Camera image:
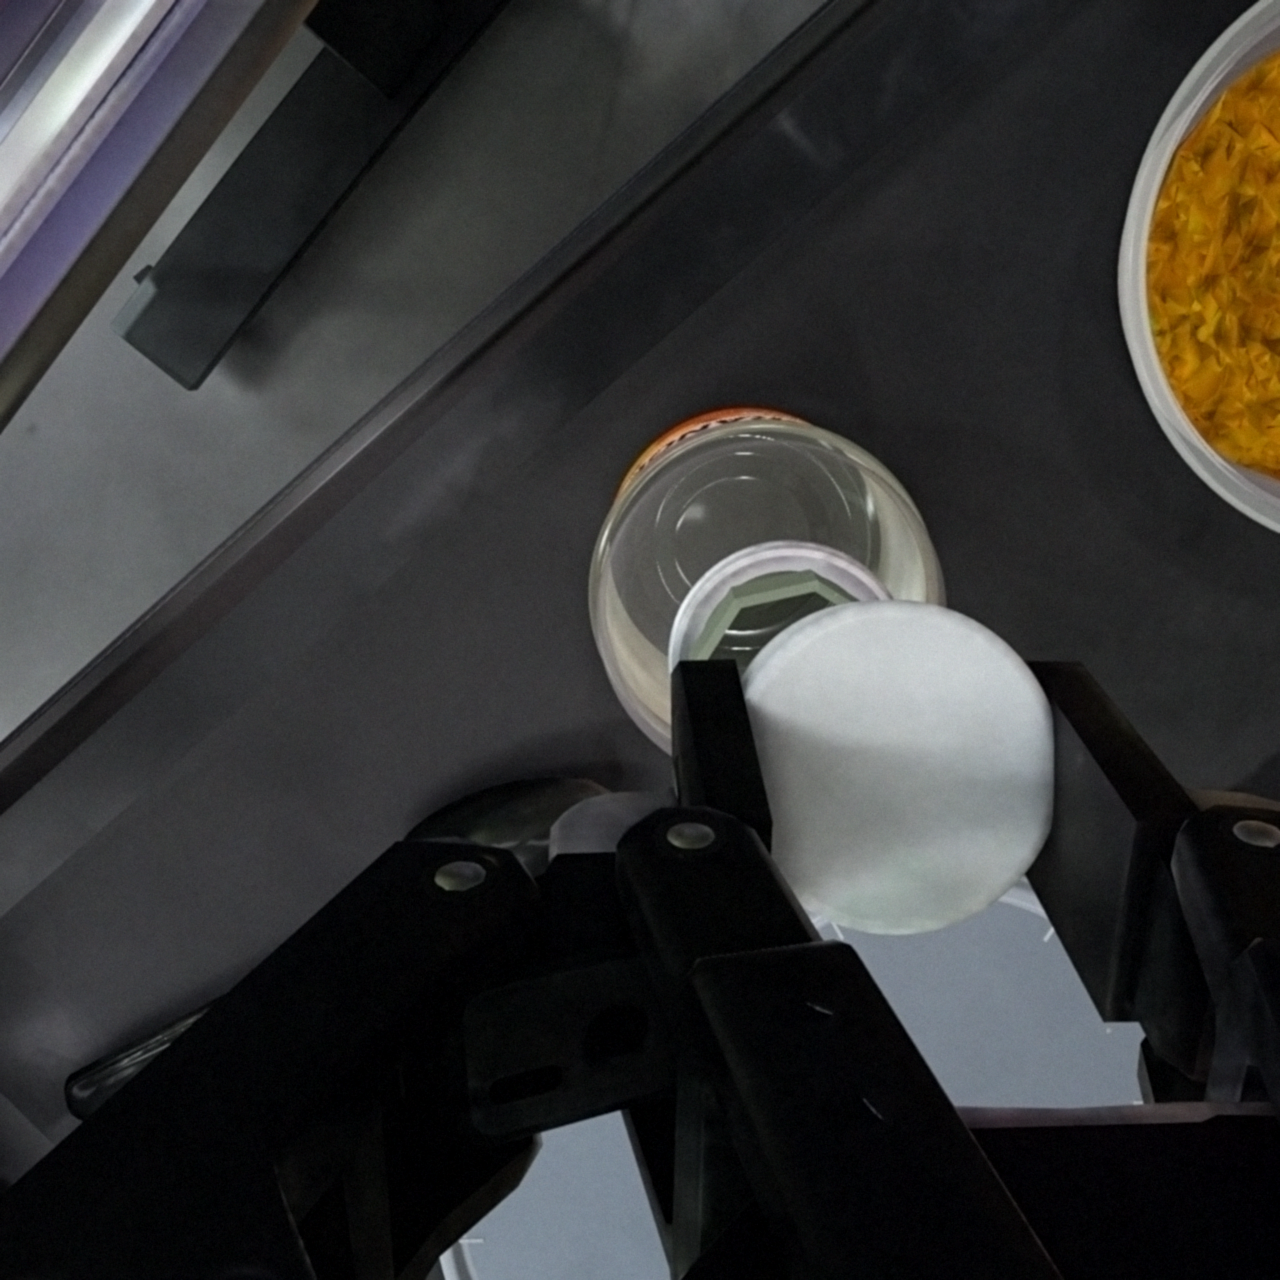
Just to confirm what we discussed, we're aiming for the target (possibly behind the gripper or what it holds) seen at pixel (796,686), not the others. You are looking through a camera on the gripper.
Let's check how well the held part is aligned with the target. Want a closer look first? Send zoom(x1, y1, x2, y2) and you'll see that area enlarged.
zoom(590, 470, 1180, 1060)
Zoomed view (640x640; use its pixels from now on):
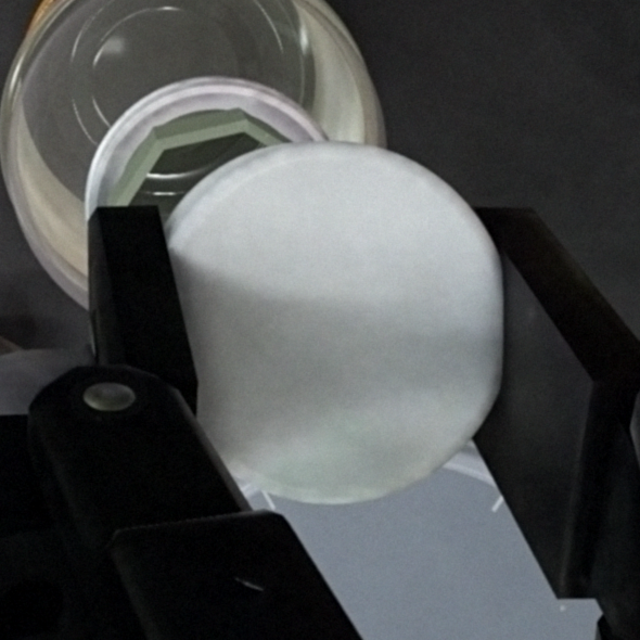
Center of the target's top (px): (224, 235)
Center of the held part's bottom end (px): (309, 311)
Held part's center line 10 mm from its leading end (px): (326, 318)
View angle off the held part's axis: 10 degrees
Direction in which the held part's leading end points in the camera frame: [-0.01, 0.02, 1.00]
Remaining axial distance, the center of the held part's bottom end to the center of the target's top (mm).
Can't tell exactly from nearly end-on: probably 32 to 54 mm. A look from the side would settle it.
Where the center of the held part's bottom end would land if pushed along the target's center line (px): (266, 230)
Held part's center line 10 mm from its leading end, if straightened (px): (323, 339)
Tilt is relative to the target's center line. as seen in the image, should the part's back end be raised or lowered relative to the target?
it should be lowered.
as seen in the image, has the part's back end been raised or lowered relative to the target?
it's been raised.
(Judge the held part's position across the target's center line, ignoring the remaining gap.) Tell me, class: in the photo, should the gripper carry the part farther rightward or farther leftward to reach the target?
It should carry it farther leftward.
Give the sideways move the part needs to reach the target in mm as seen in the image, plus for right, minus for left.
-5.2 mm
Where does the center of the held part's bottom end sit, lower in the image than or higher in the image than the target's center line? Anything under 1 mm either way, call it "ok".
ok
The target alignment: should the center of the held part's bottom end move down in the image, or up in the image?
Down
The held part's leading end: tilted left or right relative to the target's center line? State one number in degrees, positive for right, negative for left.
-1
